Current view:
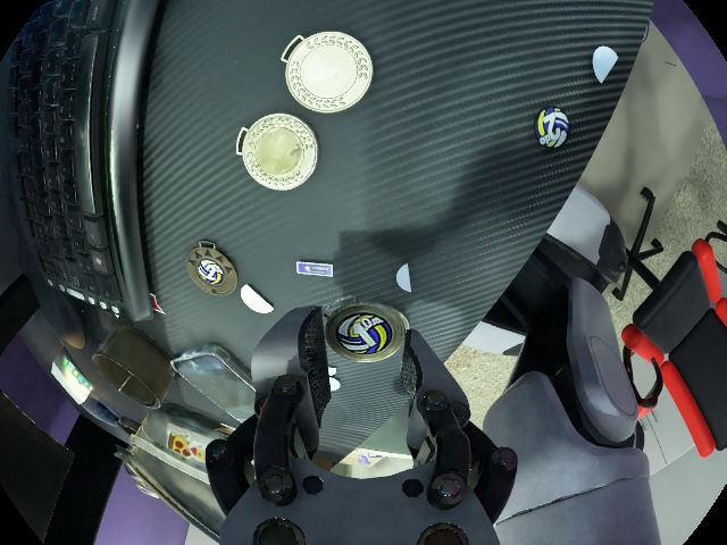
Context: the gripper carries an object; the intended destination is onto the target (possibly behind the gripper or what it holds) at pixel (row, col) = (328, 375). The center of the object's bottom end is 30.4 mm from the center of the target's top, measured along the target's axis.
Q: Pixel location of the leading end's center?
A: (362, 330)
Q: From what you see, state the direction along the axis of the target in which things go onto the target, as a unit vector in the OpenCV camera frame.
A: [0.05, -0.57, 0.82]
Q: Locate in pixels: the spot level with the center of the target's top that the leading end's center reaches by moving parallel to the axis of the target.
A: (365, 291)
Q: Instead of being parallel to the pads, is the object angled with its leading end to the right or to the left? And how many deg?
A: Can't tell exactly from this view: probably between 46° left and 15° right. A closer look or another angle would help.
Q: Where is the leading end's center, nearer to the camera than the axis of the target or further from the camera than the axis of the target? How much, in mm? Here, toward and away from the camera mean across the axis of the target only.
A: 29.5 mm nearer
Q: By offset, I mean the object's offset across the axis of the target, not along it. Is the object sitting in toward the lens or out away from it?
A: in
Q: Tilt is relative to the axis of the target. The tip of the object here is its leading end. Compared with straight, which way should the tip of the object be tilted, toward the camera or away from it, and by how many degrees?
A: Toward the camera, 5°
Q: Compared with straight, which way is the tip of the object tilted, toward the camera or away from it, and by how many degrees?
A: Away from the camera, 5°
